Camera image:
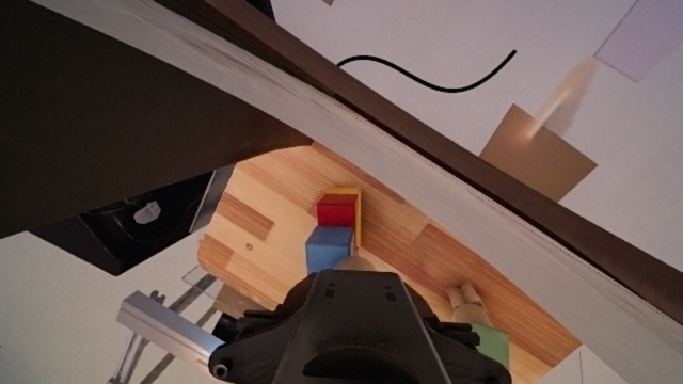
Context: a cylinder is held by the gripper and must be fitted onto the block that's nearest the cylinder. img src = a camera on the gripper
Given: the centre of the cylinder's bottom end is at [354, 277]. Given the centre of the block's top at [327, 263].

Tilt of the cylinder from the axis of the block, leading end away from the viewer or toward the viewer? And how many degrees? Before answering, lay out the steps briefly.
Leading end at [354, 277]
10 mm back along its center line: [355, 284]
If it were straight, that would be at [353, 287]
The difference has a component of 3.1 px toward the viewer
At about 1.4 px/mm, that's 3.1 / 1.4 = 2.2 mm
Its back end leans asin(2.2 / 10) = 13° that way, so its leading end points away from the viewer
So: away, 13°
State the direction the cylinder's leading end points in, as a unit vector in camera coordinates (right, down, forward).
[0.05, -0.07, 1.00]
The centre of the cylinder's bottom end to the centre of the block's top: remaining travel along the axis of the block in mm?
4.0 mm
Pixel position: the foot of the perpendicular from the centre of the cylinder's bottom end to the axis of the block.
[326, 267]
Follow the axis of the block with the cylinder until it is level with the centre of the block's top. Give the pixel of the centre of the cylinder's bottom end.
[355, 274]
